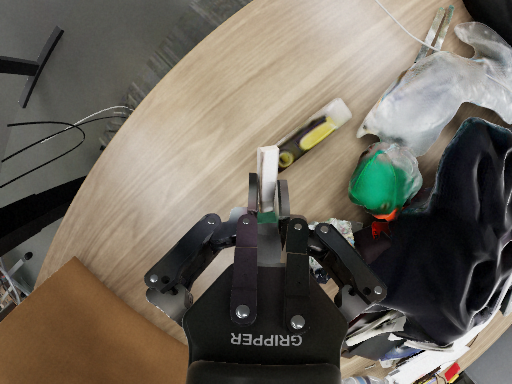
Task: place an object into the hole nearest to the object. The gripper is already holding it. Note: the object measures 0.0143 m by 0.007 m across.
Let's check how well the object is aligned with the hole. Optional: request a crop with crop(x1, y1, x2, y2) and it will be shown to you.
crop(210, 150, 310, 250)
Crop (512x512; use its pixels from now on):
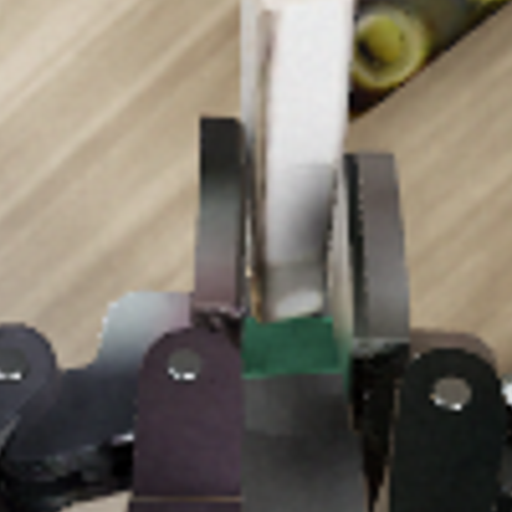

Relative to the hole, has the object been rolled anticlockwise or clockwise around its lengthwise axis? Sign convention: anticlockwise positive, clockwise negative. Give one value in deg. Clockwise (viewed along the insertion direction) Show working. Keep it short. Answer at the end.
Across its leading end, its midline runs from [253, 317] to [319, 302]
Matched to the hole, that would run from [251, 310] to [321, 309]
So it's rolled about 18° anticlockwise
So: +18

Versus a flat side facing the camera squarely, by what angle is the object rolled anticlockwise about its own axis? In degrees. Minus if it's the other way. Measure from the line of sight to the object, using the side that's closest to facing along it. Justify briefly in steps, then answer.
Across its leading end, its midline runs from [253, 317] to [319, 302]
Square to the camera, that would run from [251, 308] to [321, 311]
So it's rolled about 22° anticlockwise
So: +22

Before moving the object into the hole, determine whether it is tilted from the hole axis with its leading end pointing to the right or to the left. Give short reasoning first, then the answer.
Leading end at [286, 309]
50 mm back along its center line: [298, 42]
If it were straight, that would be at [284, 39]
The difference has a component of 14.1 px to the right
At about 7.31 px/mm, that's 14.1 / 7.31 = 1.9 mm
Its back end leans asin(1.9 / 50) = 2° that way, so its leading end points to the left
So: Left

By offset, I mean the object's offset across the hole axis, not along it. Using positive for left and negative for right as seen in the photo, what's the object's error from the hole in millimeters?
+1.5 mm

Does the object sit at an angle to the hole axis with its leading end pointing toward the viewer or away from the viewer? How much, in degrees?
Away, 1°

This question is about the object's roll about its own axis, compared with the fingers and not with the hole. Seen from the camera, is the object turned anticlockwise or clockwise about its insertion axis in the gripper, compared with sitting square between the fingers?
Anticlockwise

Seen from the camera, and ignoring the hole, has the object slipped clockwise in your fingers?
No
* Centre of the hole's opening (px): [295, 345]
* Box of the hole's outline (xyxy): [239, 320, 354, 372]
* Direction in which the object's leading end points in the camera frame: [-0.01, 0.78, 0.63]
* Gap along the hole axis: 8.0 mm
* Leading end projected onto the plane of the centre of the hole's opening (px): [286, 345]
